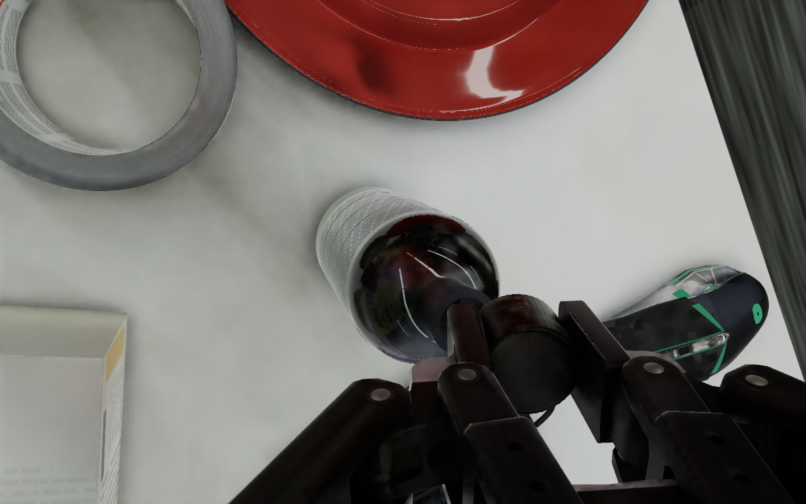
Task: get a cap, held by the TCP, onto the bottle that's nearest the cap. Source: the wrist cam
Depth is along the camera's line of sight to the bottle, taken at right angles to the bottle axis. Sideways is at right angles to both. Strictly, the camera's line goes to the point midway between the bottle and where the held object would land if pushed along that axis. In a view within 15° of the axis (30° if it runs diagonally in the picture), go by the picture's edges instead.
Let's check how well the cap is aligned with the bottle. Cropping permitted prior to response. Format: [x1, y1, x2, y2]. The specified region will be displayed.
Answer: [410, 170, 650, 410]
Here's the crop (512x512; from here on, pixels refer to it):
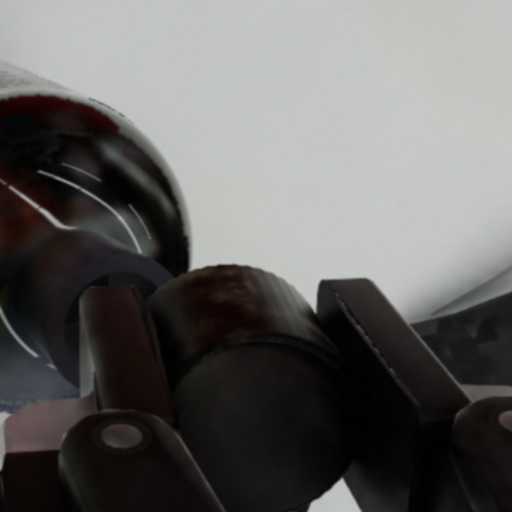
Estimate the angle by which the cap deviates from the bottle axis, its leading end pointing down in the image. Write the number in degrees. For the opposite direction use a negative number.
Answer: -15
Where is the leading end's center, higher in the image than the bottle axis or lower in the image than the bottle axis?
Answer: Higher
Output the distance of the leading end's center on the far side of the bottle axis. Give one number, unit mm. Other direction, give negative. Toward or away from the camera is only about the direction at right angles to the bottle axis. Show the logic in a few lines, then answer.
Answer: Leading end at (220, 352), bottle at (116, 325)
Gap along the axis ≈ 19.8 mm
Pushed straight on, it lands at (160, 306)
Its miss has a component of 22.0 px away from the camera
Scale that way ≈ 5.86 px/mm
Offset = 22.0 / 5.86 = 3.8 mm
Answer: 3.8
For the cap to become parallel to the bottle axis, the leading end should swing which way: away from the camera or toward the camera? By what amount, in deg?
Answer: Toward, 6 degrees
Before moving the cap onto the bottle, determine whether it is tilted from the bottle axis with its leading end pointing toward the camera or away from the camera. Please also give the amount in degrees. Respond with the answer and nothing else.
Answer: Away, 6 degrees
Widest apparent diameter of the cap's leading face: 201 px
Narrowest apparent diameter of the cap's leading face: 172 px
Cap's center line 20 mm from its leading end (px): (255, 433)
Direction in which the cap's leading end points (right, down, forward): [-0.03, -0.35, 0.94]
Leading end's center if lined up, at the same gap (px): (173, 374)
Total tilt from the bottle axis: 16 degrees
